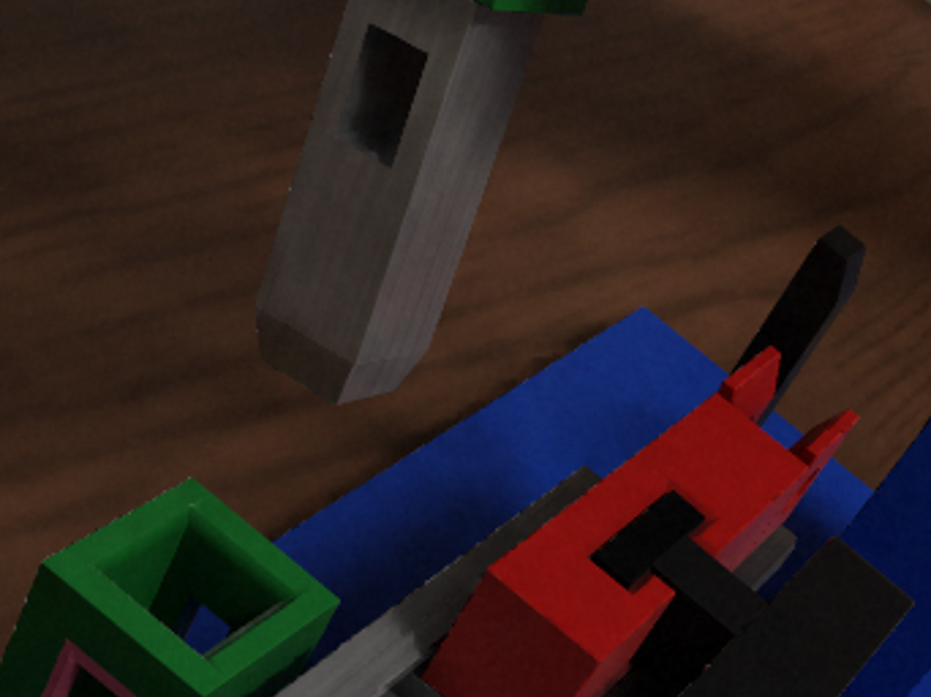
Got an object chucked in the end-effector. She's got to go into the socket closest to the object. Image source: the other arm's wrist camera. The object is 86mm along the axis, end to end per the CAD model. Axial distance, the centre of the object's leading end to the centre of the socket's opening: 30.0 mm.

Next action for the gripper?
Tilt the object's upper end 7° to the right and 14° nearer to the camera, pivoting on its leading end. Twist it 5° anticlockwise, as seen from its upper end. Shift the object 3.0 mm to the left and 6.2 mm nearer to the camera. Then push it straight in.

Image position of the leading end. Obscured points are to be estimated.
(327, 376)

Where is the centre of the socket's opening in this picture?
(198, 580)

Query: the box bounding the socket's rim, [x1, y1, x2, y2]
[96, 509, 294, 656]

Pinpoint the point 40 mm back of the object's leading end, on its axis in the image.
(440, 30)

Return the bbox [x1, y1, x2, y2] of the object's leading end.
[253, 345, 398, 408]

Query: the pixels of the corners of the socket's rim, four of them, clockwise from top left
(96, 564), (190, 509), (294, 595), (206, 656)

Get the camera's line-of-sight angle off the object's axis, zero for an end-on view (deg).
68°

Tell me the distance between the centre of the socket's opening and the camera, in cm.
23.3 cm

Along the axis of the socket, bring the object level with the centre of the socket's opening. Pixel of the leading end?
(237, 558)

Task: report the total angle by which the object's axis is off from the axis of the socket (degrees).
16°
